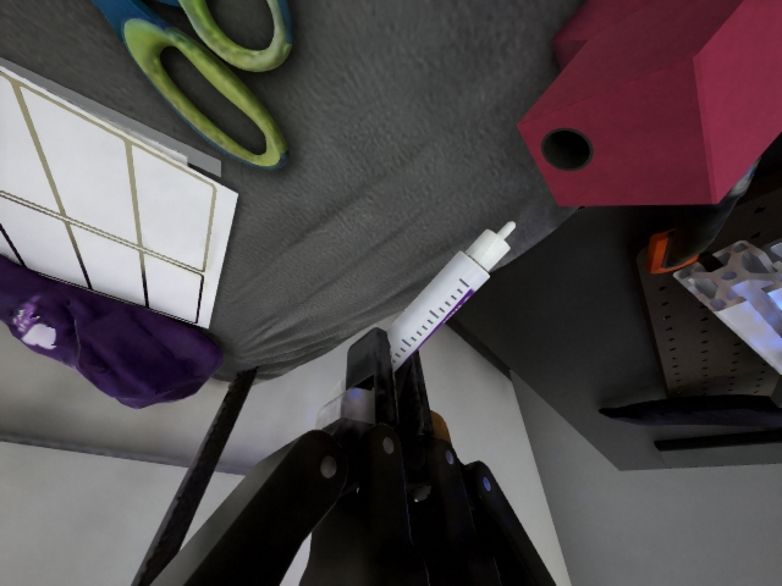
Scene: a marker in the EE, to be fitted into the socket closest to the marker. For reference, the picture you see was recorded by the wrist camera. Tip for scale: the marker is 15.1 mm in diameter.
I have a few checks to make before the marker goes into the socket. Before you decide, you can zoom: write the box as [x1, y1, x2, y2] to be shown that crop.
[360, 20, 620, 280]
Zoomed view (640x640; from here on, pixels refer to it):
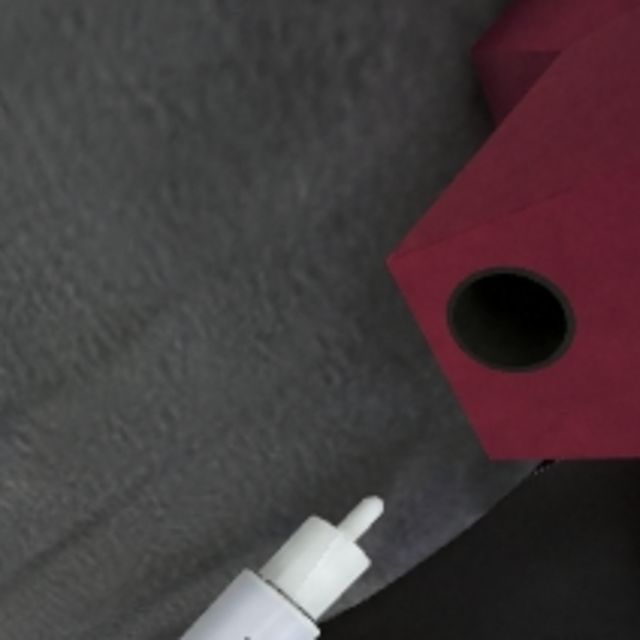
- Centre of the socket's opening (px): (506, 323)
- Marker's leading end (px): (379, 499)
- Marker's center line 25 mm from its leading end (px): (257, 626)
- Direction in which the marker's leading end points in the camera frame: [0.64, -0.73, -0.25]
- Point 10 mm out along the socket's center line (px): (460, 376)
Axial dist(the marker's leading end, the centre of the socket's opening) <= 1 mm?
No
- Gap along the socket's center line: 31.6 mm
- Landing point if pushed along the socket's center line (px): (523, 331)
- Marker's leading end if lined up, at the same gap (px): (363, 489)
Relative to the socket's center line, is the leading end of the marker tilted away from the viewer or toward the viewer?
Toward
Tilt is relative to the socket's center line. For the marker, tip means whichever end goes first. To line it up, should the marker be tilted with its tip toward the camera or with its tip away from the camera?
Tilt it 12.4° with its tip away from the camera.
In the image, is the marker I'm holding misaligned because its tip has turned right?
Yes
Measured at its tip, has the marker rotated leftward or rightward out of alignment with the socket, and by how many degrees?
Rightward, 3.2°
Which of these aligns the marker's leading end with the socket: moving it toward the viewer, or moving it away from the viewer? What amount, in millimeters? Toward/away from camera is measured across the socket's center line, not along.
Away, 0.2 mm
